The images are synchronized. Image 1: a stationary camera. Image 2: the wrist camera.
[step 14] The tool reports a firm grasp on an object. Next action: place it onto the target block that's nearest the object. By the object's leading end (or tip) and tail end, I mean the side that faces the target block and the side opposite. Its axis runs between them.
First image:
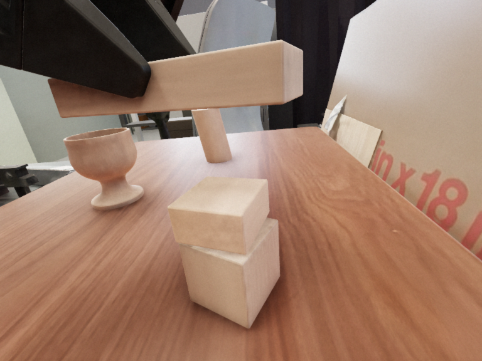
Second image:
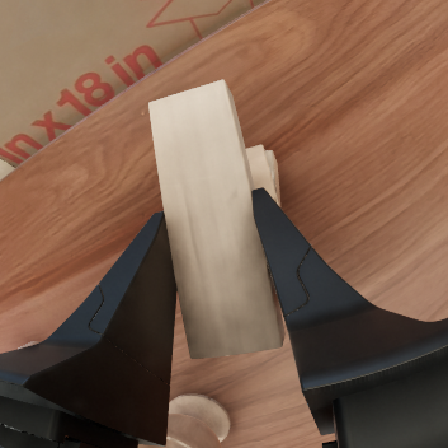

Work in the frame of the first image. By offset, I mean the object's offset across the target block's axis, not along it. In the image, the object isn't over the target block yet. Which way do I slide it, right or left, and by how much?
Right, 11 mm

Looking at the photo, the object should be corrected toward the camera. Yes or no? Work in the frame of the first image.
Yes

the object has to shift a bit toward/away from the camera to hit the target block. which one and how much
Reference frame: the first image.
toward, 14 mm

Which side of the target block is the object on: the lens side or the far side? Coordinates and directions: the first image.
the far side
